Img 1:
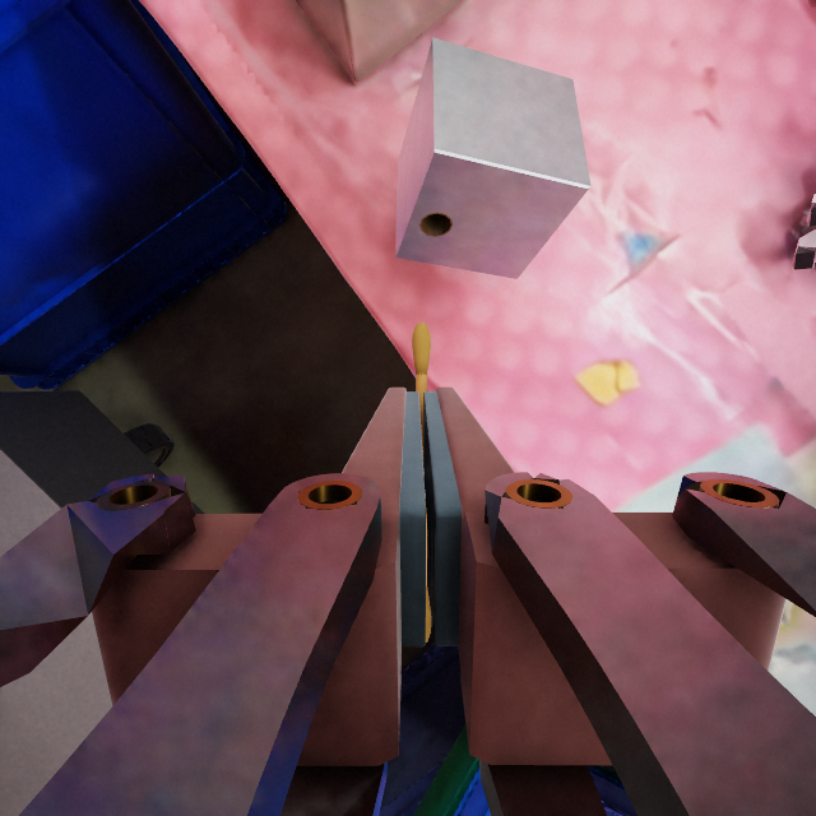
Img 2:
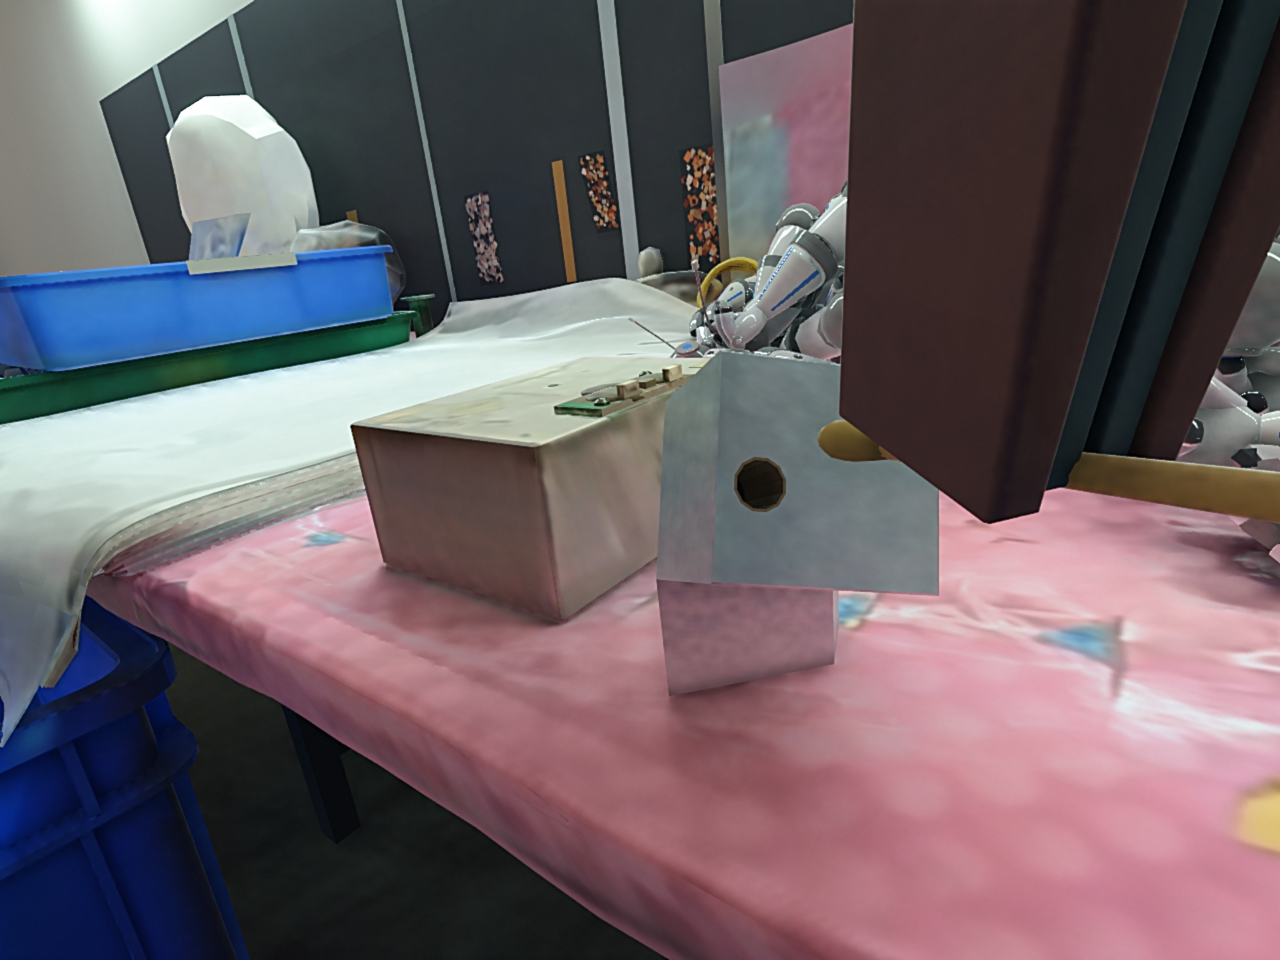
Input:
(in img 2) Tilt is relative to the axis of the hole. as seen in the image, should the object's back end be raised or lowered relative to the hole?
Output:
it should be raised.
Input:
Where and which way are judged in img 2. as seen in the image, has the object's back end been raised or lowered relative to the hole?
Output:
it's been lowered.
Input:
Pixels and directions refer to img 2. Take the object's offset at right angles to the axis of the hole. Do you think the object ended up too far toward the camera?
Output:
Yes
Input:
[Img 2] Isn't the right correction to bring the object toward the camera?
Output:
No
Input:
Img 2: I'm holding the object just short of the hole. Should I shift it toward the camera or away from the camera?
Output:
I should shift it away from the camera.
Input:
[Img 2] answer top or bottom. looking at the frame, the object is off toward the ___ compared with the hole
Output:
top
